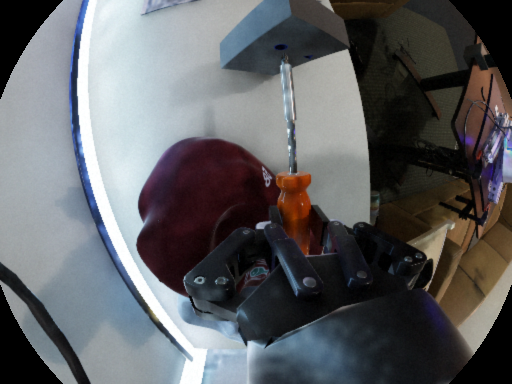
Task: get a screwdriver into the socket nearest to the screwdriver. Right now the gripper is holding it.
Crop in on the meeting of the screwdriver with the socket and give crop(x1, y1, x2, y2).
crop(230, 0, 330, 100)
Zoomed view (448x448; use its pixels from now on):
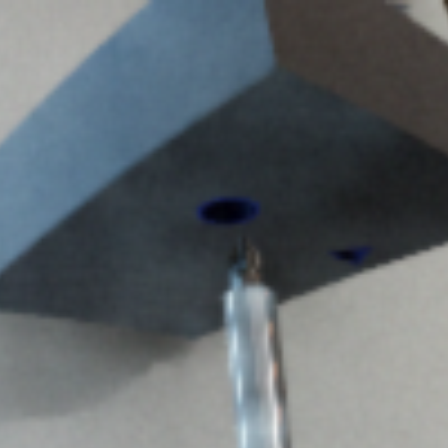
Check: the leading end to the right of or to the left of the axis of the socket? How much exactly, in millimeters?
right, 2 mm
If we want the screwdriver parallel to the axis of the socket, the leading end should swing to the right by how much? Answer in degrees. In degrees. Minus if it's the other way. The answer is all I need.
0
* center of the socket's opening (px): (228, 211)
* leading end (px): (242, 238)
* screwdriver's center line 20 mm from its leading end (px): (253, 331)
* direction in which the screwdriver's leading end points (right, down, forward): [-0.08, -0.96, -0.28]
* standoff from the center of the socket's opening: 7 mm
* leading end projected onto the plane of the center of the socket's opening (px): (238, 206)
